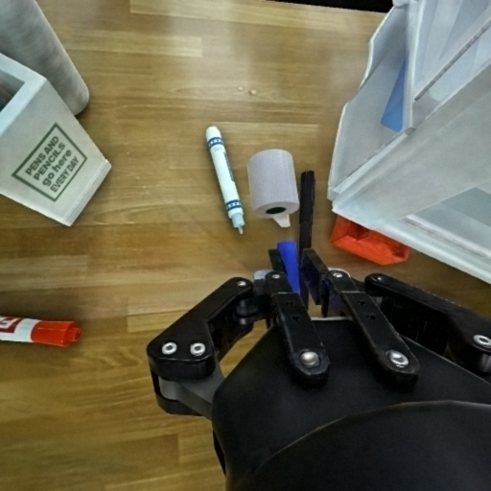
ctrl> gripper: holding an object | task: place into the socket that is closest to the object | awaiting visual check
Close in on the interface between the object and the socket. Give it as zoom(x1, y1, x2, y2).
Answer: zoom(230, 160, 350, 280)
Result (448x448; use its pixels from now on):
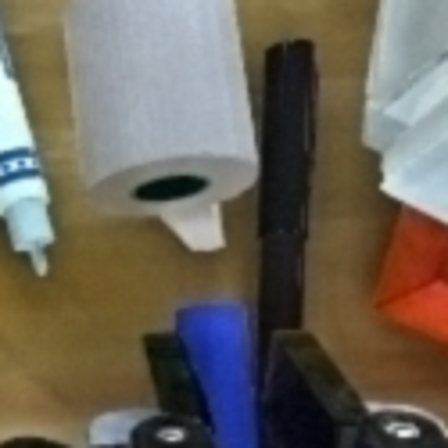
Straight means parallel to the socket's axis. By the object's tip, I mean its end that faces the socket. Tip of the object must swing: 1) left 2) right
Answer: 1
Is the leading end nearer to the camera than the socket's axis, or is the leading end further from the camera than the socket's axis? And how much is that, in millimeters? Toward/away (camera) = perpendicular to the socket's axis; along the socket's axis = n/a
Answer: Unclear from this view: somewhere between 15 mm nearer and 4 mm nearer. A closer look or another angle would help.
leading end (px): (209, 310)
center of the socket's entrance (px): (170, 188)
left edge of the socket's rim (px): (134, 194)
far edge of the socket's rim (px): (172, 199)
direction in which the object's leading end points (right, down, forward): [-0.04, -0.98, 0.20]
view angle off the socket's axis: 72 degrees
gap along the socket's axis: 27 mm
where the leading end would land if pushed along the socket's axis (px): (190, 175)
